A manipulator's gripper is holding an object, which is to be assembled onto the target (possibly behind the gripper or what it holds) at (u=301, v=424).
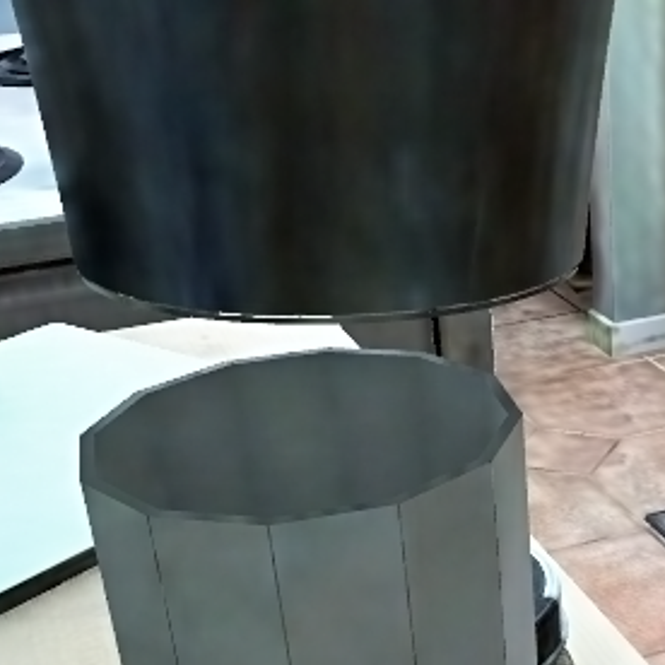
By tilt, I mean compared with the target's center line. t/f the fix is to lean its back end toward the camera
true
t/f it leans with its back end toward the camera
false
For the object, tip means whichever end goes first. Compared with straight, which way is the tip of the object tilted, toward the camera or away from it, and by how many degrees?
Toward the camera, 3°
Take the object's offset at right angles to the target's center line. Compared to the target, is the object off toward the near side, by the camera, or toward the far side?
Toward the far side, 7.2 mm.
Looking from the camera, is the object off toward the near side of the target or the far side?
Far side
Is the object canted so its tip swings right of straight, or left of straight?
Left
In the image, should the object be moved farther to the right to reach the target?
No
